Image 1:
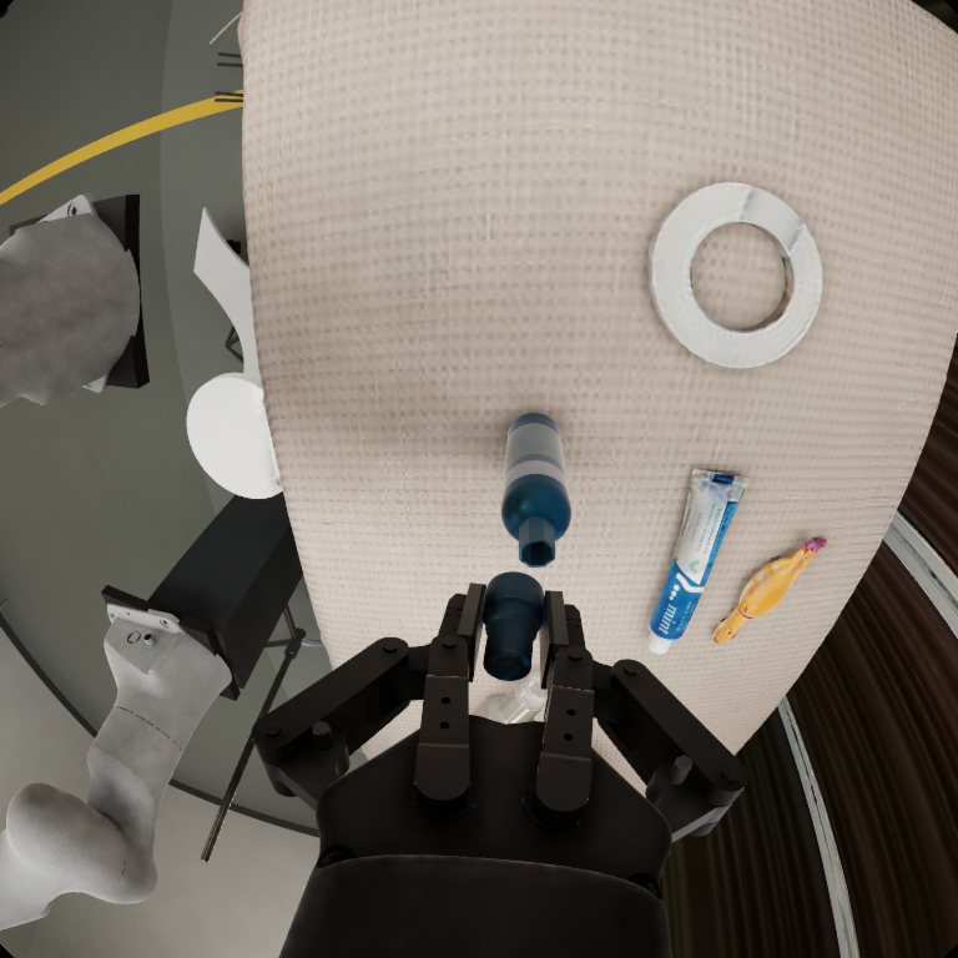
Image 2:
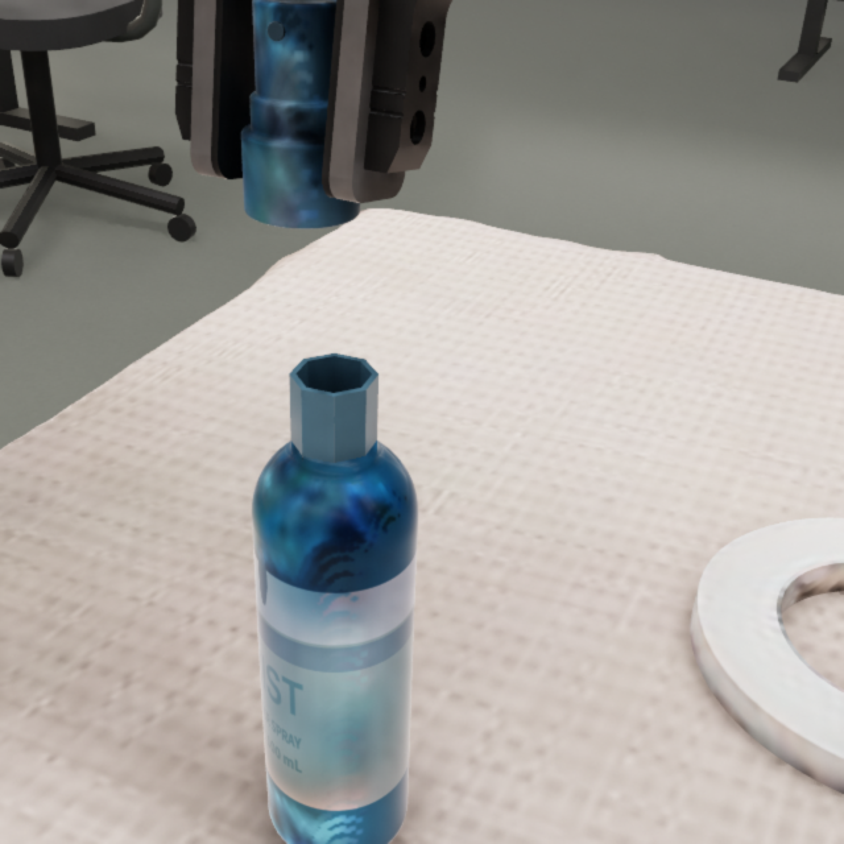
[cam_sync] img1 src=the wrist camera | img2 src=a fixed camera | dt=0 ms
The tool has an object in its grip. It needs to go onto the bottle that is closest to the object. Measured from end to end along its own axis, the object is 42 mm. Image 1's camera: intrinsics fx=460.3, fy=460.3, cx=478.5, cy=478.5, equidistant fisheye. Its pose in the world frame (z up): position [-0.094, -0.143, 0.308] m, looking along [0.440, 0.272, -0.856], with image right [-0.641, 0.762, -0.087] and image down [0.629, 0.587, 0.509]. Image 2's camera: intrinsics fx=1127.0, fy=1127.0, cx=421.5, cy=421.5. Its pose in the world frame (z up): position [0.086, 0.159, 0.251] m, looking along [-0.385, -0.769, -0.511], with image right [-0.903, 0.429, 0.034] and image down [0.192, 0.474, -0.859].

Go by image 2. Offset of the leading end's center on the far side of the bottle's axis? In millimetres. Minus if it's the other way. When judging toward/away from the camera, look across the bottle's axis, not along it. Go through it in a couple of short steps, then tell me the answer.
Image 2: leading end at (302, 212), bottle at (334, 373)
Image 1: leading end at (515, 592), bottle at (537, 554)
Let g be the gap along the axis, d the offset away from image 2's camera, and s the offset to the right in image 2
s ≈ -6.2 mm
In image 2 it looks 33.1 mm out along the axis: 0.88 g + 0.47 d + 0.01 s = 33.1
In image 1 it looks 16.3 mm out along the axis: 0.64 g - 0.7 d - 0.31 s = 16.3
Solving: g = 32.7 mm, d = 9.3 mm
Answer: 9.3
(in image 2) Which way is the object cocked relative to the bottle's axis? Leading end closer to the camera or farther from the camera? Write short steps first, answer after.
If it were straight, the object would be seen about 70° from end-on
It's seen about 73° from end-on
Its back end leans 73 - 70 = 3° farther from the camera, so its leading end points closer to the camera
Answer: closer
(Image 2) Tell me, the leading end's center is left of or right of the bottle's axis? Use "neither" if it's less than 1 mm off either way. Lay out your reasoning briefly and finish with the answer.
Leading end at (302, 212), bottle at (334, 373)
Gap along the axis ≈ 32.6 mm
Pushed straight on, it lands at (305, 353)
Its miss has a component of 28.5 px left
Scale that way ≈ 4.61 px/mm
Offset = 28.5 / 4.61 = 6.2 mm
Answer: left
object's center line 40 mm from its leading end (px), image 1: (510, 665)
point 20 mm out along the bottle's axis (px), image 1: (537, 582)
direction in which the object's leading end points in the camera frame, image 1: [0.11, -0.46, 0.88]
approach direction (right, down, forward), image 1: [0.09, -0.51, 0.86]
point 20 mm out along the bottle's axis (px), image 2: (333, 287)
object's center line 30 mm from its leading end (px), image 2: (301, 62)
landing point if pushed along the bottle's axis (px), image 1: (517, 544)
